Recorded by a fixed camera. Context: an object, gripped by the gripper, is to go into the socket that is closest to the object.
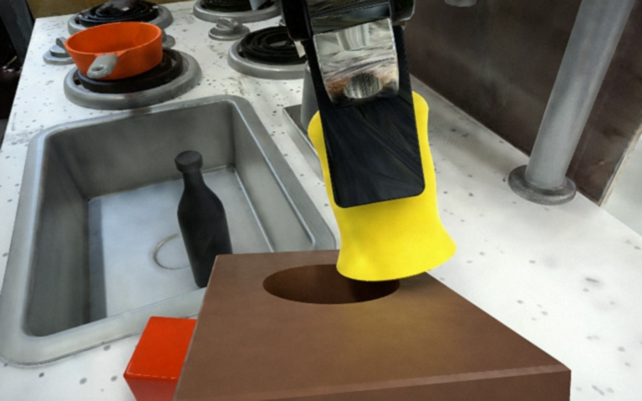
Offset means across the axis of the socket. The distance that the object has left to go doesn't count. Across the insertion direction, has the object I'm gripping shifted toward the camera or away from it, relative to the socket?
It has shifted away from the camera.
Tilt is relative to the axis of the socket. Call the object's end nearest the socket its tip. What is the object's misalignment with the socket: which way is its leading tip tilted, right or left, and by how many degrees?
Right, 12 degrees
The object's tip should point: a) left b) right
a
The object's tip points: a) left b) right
b
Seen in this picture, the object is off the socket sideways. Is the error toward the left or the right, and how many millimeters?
Toward the right, 18.0 mm
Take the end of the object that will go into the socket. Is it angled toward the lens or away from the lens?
Away from the lens
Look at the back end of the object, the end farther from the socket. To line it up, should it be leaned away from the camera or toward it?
Away
